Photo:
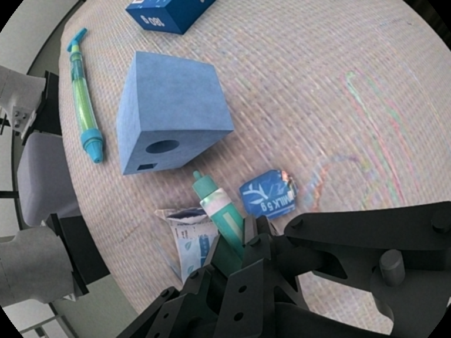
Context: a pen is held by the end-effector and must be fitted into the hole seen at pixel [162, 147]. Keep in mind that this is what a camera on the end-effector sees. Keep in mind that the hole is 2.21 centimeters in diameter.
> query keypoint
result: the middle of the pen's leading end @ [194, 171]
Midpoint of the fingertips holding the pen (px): [242, 240]
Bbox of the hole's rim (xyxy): [145, 139, 179, 153]
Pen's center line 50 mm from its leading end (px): [239, 235]
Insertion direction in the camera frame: [-0.27, -0.95, 0.13]
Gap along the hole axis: 18 mm
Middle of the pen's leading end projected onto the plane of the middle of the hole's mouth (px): [188, 145]
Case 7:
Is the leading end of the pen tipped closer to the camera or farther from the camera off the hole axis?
Farther
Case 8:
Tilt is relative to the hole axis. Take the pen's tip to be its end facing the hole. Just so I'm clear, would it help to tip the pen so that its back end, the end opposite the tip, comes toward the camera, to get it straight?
No
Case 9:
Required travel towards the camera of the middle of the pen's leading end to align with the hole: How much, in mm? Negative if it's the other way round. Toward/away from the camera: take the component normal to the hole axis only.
9
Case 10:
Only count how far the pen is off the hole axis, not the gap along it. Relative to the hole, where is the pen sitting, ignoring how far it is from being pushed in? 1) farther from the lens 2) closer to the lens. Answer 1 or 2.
1
